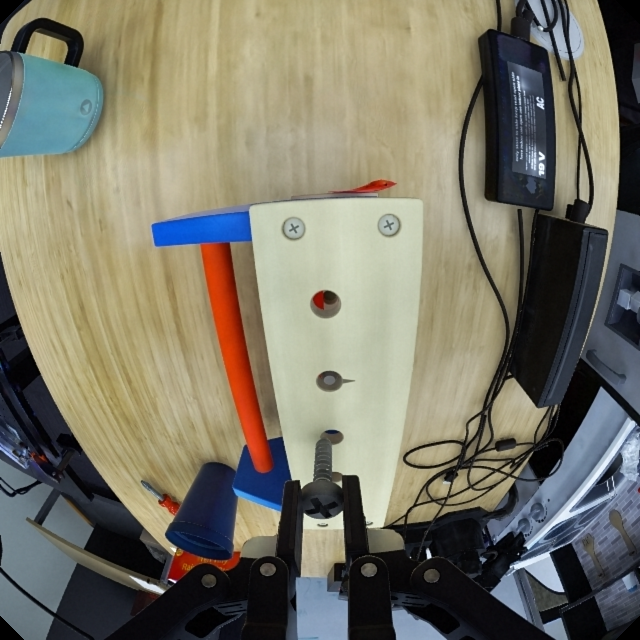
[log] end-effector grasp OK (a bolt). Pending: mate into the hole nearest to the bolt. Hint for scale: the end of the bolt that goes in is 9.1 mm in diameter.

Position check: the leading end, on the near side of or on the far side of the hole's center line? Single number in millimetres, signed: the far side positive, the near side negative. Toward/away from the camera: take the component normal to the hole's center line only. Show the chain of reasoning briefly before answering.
Leading end at (324, 441), hole at (332, 437)
Gap along the axis ≈ 2.7 mm
Pushed straight in, it lands at (324, 437)
Its miss has a component of 0.1 px to the far side
Scale that way ≈ 1.16 px/mm
Offset = 0.1 / 1.16 = 0.1 mm
Final answer: +0.1
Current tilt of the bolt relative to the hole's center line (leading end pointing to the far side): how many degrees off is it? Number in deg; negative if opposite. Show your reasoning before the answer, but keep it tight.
If it were straight, the bolt would be seen about 48° from end-on
It's seen about 37° from end-on
Its rear end leans 48 - 37 = 11° to the near side, so its leading end points to the far side
Final answer: +11
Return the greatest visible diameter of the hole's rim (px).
22
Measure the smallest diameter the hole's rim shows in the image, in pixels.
14
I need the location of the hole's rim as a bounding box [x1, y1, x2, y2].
[321, 430, 342, 444]
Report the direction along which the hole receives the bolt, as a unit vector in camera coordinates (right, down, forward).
[0.03, -0.43, 0.90]
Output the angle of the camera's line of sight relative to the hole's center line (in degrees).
48
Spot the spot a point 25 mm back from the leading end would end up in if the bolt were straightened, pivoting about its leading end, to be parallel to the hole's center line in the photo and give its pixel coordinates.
(323, 476)
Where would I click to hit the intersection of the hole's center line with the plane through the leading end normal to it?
(332, 440)
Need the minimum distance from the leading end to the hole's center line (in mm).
4.5
